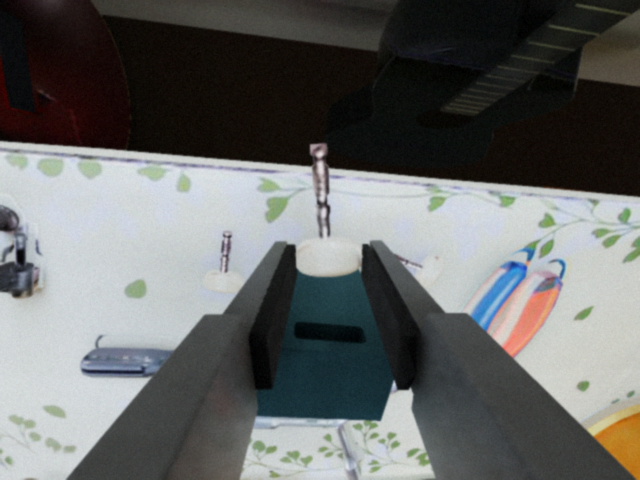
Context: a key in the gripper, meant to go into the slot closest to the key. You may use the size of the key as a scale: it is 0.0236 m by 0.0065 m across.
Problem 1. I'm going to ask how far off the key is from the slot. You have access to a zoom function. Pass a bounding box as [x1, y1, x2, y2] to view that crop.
[150, 110, 430, 390]
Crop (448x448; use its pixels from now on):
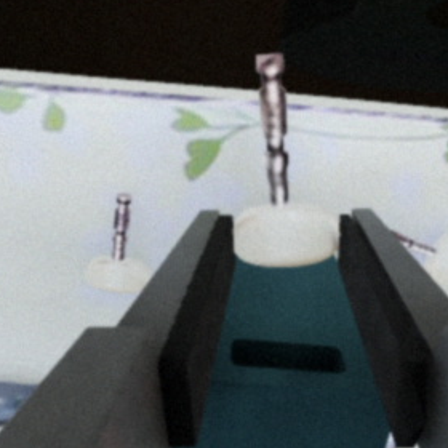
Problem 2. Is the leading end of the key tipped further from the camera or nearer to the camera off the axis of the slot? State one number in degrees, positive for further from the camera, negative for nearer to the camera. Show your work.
If it were straight, the key would be seen about 64° from end-on
It's seen about 62° from end-on
Its tail end leans 64 - 62 = 2° nearer to the camera, so its leading end points further from the camera
Final answer: 2
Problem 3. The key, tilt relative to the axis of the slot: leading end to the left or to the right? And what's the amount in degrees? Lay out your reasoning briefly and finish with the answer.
Leading end at [287, 262]
30 mm back along its center line: [279, 129]
If it were straight, that would be at [311, 129]
The difference has a component of 32.0 px to the left
At about 4.98 px/mm, that's 32.0 / 4.98 = 6.4 mm
Its tail end leans asin(6.4 / 30) = 12° that way, so its leading end points to the right
Final answer: right, 12°
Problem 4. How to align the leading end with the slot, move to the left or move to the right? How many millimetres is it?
right, 3.9 mm
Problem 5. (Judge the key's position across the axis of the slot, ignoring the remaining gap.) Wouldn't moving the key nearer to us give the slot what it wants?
Yes
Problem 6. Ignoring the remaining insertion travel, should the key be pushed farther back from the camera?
No.
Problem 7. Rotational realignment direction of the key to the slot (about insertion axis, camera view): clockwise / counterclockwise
counterclockwise
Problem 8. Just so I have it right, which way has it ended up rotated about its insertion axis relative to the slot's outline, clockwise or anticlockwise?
Clockwise
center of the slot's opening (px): [288, 355]
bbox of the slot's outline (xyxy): [230, 338, 348, 373]
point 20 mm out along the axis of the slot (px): [303, 277]
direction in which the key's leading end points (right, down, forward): [0.07, 0.94, 0.34]
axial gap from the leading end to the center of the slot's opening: 18.9 mm
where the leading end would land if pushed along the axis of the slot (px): [275, 331]
